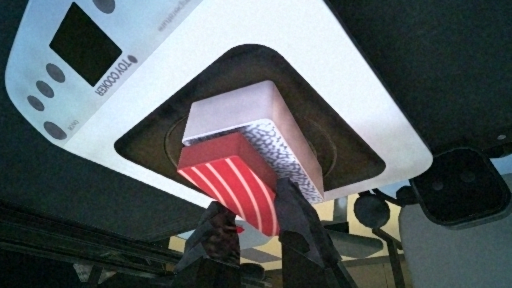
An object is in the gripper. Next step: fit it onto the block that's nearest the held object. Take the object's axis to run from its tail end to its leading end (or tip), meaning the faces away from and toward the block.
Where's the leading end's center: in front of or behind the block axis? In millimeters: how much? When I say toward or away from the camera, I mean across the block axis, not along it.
behind, 2.4 mm

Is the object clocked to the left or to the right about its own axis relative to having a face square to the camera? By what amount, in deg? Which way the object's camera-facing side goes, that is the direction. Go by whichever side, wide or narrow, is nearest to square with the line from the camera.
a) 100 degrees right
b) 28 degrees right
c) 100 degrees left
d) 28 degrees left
d

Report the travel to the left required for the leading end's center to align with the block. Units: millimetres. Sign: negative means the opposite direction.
-2.4

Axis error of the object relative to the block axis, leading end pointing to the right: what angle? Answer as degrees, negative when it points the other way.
-1

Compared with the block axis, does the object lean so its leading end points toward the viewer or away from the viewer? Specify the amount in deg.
away, 1 degree

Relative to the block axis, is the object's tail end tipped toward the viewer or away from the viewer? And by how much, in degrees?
toward, 1 degree

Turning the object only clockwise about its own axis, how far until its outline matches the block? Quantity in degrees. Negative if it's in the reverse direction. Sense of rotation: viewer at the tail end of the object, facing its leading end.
+1
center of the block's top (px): [263, 176]
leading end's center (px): [257, 185]
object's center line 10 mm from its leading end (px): [256, 206]
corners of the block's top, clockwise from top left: [178, 141], [269, 116], [326, 203], [259, 211]
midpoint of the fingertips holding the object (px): [253, 187]
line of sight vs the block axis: 61 degrees
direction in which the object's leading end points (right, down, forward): [0.05, -0.81, 0.59]
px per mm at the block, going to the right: 2.2

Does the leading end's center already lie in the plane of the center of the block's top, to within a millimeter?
no
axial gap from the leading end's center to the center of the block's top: 3.2 mm
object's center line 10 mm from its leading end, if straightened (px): [256, 206]
